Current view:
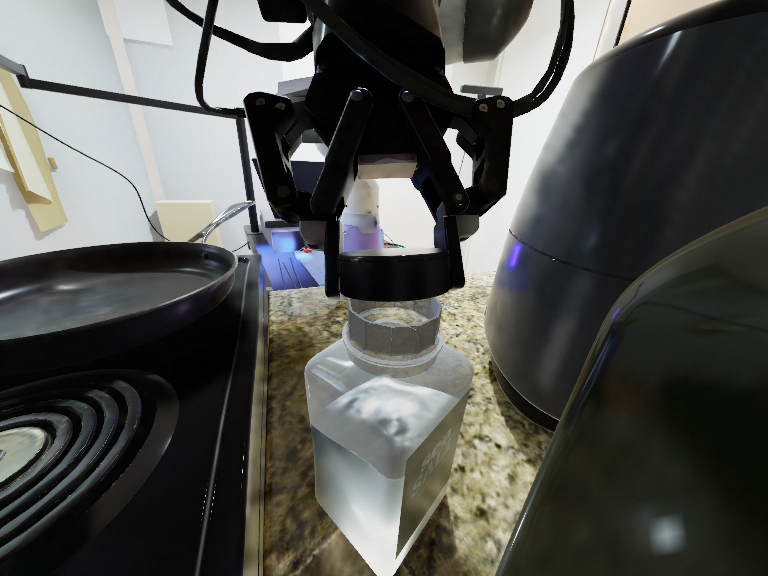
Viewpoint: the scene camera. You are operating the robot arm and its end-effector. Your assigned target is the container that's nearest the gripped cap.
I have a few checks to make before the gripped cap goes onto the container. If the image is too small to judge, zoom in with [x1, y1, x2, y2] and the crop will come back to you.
[290, 210, 480, 400]
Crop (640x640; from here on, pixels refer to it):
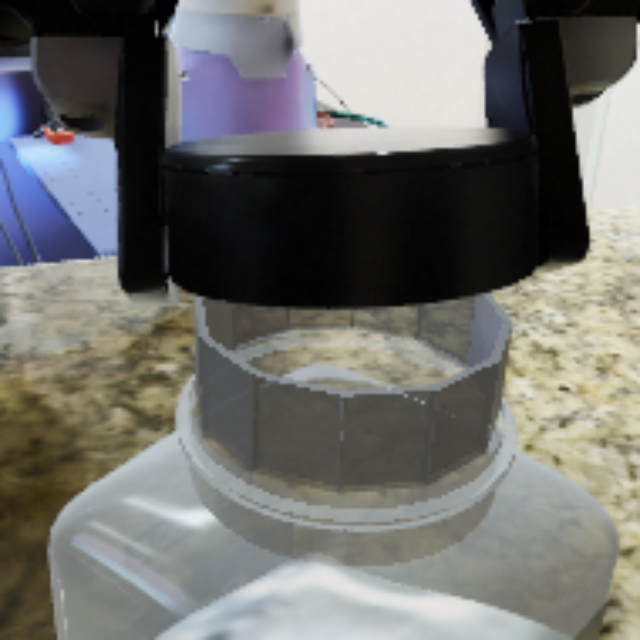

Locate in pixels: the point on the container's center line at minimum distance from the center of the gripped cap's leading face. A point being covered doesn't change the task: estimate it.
(355, 264)

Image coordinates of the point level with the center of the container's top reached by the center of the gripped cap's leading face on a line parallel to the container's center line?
(349, 310)

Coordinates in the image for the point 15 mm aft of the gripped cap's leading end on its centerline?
(349, 166)

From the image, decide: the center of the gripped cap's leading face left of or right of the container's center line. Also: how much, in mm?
left, 0.4 mm

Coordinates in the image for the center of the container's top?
(352, 309)

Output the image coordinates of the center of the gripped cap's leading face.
(352, 265)

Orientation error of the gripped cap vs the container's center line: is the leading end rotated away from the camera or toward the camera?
toward

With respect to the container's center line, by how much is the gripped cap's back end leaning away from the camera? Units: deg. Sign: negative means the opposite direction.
12.6

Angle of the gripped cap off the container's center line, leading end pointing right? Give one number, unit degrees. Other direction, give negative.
5.7

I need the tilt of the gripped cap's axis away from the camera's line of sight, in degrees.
78.4°

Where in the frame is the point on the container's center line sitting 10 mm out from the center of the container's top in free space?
(356, 250)
